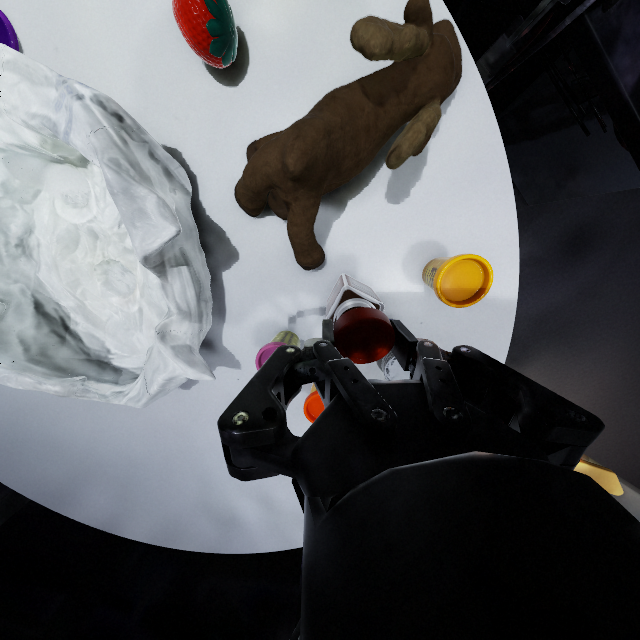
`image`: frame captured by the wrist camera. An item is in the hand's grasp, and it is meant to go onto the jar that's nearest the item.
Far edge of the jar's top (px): (363, 347)
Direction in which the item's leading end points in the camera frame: [-0.02, -0.59, 0.81]
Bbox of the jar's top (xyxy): [333, 303, 382, 348]
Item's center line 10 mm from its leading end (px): (363, 340)
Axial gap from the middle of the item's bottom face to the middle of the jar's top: 0.008 m
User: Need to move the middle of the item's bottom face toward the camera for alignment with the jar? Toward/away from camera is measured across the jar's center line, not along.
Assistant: Yes
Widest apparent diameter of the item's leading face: 59 px
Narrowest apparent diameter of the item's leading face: 45 px
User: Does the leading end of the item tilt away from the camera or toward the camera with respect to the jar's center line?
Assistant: Toward
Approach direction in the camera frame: [0.06, -0.34, 0.94]
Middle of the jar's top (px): (357, 326)
